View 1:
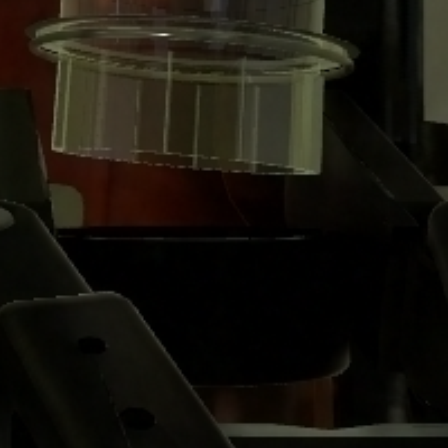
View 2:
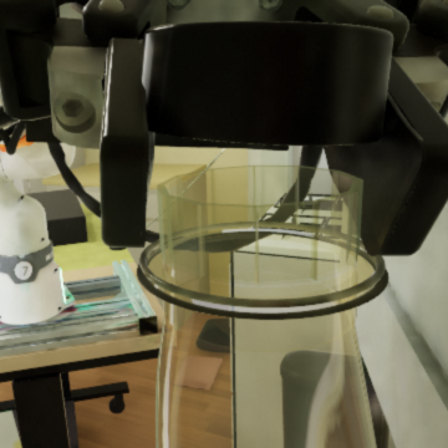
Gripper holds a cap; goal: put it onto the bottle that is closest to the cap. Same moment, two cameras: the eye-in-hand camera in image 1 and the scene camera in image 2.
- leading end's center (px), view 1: [180, 230]
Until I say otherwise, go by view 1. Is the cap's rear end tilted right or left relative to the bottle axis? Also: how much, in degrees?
5° right
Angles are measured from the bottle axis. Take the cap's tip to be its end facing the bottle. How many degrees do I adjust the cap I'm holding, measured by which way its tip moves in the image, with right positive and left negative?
5°
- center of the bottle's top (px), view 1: [180, 161]
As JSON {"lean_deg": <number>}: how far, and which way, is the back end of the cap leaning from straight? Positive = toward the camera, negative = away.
{"lean_deg": -2}
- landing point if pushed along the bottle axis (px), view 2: [252, 180]
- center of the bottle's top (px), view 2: [254, 182]
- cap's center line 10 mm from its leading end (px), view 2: [258, 70]
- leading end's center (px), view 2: [252, 130]
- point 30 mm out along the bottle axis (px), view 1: [166, 400]
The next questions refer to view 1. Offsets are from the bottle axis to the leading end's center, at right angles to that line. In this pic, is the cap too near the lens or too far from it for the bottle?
Too near
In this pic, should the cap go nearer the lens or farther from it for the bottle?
Farther
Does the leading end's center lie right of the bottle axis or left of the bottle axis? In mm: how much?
0.5 mm right
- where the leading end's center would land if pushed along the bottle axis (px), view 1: [184, 161]
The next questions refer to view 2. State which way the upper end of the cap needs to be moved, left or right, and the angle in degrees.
Left, 6 degrees
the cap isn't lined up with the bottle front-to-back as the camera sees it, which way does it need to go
forward, toward the camera
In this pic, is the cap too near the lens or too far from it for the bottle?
Too far
